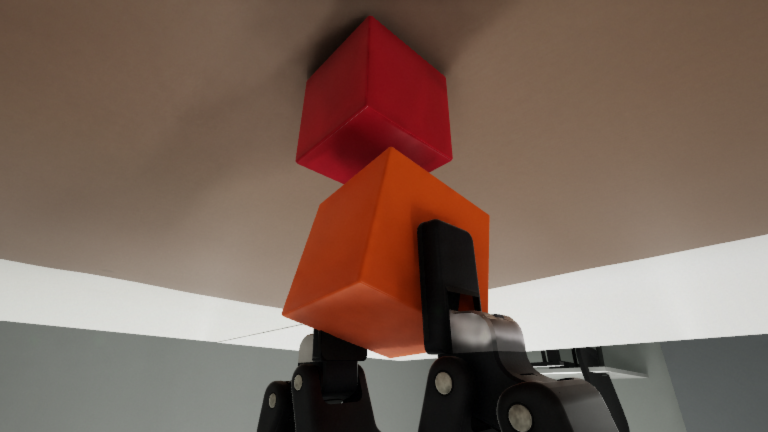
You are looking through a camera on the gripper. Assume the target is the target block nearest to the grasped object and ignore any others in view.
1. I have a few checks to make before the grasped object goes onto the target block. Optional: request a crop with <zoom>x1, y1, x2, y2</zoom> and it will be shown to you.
<zoom>250, 10, 620, 380</zoom>
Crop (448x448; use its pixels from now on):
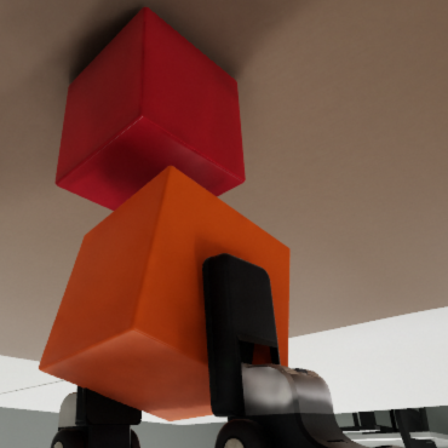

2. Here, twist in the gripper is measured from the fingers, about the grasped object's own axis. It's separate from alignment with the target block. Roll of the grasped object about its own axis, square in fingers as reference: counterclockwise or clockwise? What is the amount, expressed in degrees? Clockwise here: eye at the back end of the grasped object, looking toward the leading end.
Counterclockwise, 8°

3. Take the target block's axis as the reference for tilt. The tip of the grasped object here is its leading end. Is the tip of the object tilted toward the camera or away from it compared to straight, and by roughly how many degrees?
Away from the camera, 9°

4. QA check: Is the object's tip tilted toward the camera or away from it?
The tip is tilted 9° away from the camera.

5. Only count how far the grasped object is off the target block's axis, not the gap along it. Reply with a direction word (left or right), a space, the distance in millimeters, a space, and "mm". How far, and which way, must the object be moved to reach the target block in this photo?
left 11.5 mm

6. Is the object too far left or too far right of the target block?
right

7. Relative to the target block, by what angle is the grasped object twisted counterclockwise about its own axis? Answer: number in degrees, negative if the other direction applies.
+6

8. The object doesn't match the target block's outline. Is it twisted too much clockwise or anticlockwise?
anticlockwise

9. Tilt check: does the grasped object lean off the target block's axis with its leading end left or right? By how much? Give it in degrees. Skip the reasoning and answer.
Right, 10°

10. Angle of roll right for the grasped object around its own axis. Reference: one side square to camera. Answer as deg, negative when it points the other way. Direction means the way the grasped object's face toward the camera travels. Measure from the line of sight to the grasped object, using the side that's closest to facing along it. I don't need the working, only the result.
+33
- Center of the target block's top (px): [149, 184]
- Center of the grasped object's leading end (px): [182, 240]
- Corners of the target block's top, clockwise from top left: [52, 186], [140, 114], [248, 182], [155, 231]
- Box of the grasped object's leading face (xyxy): [83, 162, 291, 294]
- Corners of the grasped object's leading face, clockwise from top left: [83, 234], [170, 162], [291, 247], [190, 294]
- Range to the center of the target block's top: 15.8 cm
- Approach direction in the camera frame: [0.01, -0.90, 0.44]

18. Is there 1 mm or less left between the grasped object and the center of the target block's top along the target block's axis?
No
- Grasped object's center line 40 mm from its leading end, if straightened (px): [184, 362]
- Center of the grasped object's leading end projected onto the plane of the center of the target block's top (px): [182, 186]
